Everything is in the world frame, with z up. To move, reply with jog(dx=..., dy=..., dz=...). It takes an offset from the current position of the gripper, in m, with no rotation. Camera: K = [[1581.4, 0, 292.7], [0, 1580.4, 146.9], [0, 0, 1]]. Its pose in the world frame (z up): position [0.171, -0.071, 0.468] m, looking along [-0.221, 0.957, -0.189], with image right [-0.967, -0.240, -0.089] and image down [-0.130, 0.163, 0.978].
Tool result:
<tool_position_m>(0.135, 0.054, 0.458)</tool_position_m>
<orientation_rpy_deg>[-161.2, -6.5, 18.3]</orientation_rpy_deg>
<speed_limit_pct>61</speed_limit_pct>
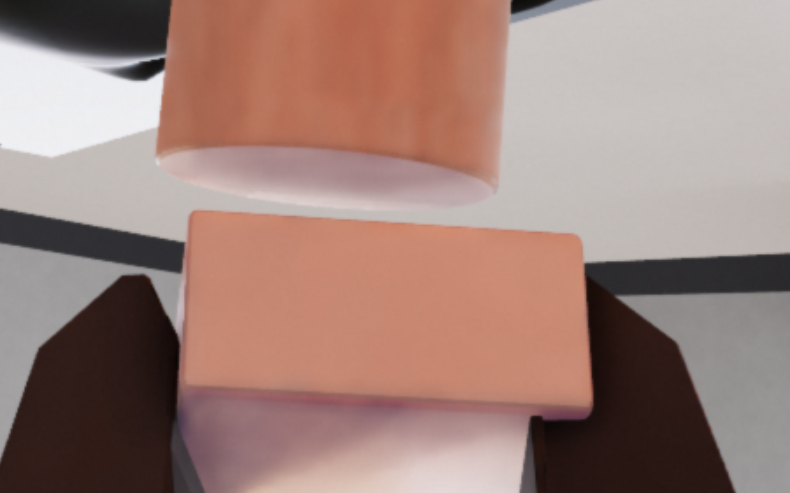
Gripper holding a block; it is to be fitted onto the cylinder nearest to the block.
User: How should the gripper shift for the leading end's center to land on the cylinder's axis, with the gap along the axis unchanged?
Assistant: jog(dx=0.003, dy=0.001, dz=0.000)
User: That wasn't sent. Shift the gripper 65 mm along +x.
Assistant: jog(dx=0.065, dy=0.000, dz=0.000)
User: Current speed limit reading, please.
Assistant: 61%
